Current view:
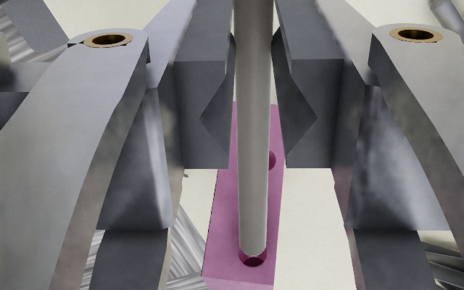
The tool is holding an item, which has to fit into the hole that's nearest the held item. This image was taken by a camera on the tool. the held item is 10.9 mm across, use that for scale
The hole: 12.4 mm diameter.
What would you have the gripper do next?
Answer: Swing the item's back end 26° down in the image, pivoting on its leading end. Shift the item 1 mm down in the image. Then push it straight in.
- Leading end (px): (252, 247)
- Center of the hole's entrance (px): (252, 252)
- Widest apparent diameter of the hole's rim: 30 px
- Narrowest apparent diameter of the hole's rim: 29 px
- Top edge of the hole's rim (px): (252, 237)
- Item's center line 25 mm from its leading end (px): (252, 203)
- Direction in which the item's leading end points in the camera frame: [0.03, 0.80, 0.61]
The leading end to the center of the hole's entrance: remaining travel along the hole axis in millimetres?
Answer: Can't tell exactly when looking along the axis: about 0 to 13 mm. A look from the side would help.
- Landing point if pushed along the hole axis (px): (252, 250)
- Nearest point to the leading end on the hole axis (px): (252, 248)
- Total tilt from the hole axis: 26°
